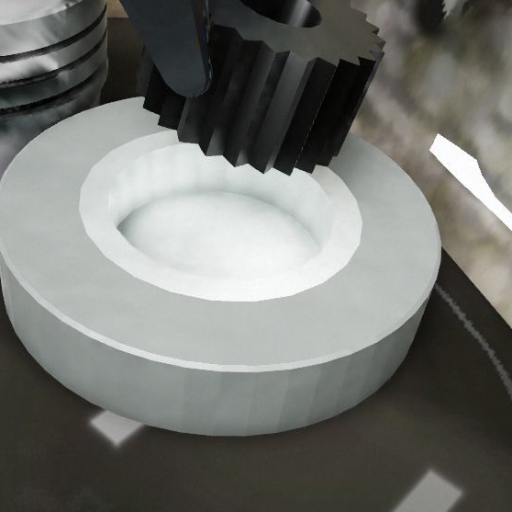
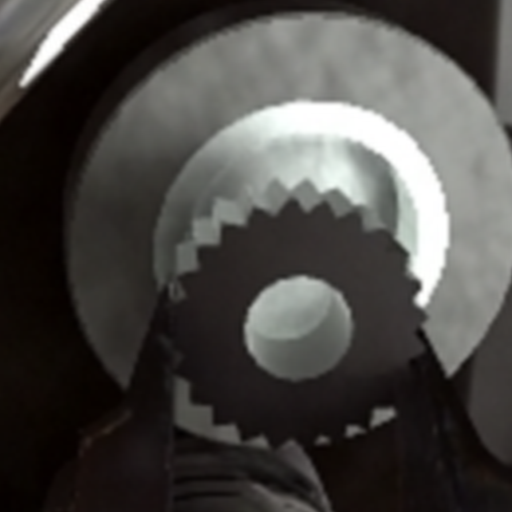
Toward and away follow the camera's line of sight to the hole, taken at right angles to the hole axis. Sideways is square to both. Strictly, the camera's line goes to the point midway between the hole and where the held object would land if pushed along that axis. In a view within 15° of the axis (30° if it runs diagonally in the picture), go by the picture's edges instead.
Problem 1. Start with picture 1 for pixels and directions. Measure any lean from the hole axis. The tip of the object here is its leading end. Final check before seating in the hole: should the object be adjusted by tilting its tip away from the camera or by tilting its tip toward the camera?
It should be adjusted by tilting its tip 3° away from the camera.

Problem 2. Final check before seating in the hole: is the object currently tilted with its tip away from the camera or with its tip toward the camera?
It is tilted with its tip 3° toward the camera.

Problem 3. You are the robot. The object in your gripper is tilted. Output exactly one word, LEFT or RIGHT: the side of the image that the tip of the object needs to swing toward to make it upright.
RIGHT

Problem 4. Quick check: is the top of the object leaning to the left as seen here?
No.

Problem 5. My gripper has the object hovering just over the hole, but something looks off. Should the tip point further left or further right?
Further right.

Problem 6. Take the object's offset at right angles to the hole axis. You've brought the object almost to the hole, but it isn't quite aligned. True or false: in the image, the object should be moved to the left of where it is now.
True

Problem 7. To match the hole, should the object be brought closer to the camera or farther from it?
Closer
